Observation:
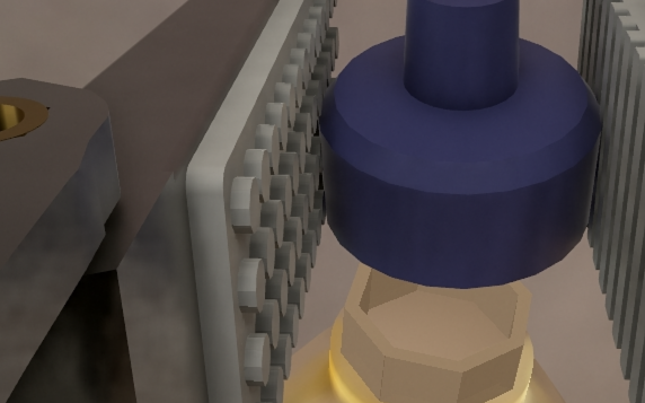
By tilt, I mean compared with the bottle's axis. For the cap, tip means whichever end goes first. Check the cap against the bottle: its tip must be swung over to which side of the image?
Left
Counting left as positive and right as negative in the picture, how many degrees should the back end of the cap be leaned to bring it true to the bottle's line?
-6°
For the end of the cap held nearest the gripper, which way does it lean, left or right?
left
